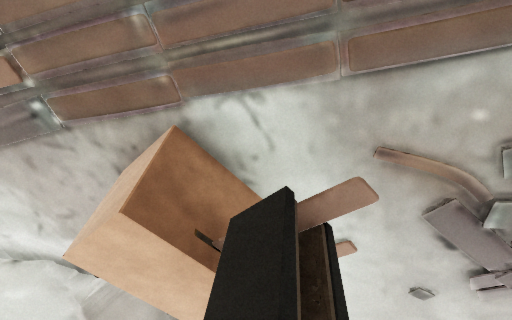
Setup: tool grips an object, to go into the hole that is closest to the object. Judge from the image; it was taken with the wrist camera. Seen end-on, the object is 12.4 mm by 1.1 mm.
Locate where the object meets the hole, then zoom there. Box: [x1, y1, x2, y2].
[160, 200, 260, 300]
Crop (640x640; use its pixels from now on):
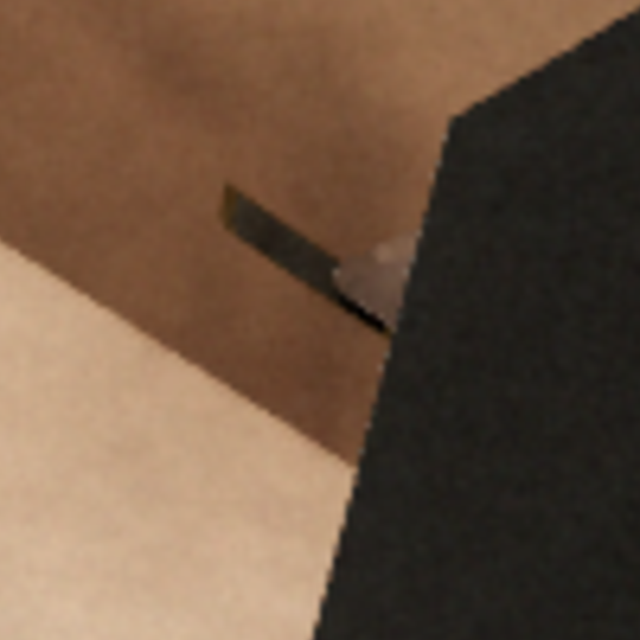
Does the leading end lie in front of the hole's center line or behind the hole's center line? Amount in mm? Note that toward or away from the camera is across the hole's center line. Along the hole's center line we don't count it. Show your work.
Leading end at (392, 326), hole at (314, 266)
Gap along the axis ≈ 2.2 mm
Pushed straight in, it lands at (369, 337)
Its miss has a component of 21.7 px away from the viewer
Scale that way ≈ 11.47 px/mm
Offset = 21.7 / 11.47 = 1.9 mm
Answer: 1.9 mm behind
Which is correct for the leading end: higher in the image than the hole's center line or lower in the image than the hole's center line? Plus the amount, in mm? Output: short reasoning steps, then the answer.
Leading end at (392, 326), hole at (314, 266)
Gap along the axis ≈ 2.2 mm
Pushed straight in, it lands at (369, 337)
Its miss has a component of 88.5 px toward the bottom of the picture
Scale that way ≈ 15.99 px/mm
Offset = 88.5 / 15.99 = 5.5 mm
Answer: 5.5 mm lower
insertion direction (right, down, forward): [-0.72, 0.48, 0.50]
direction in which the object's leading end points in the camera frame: [-0.72, 0.44, 0.54]
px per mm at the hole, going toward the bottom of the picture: 16.0
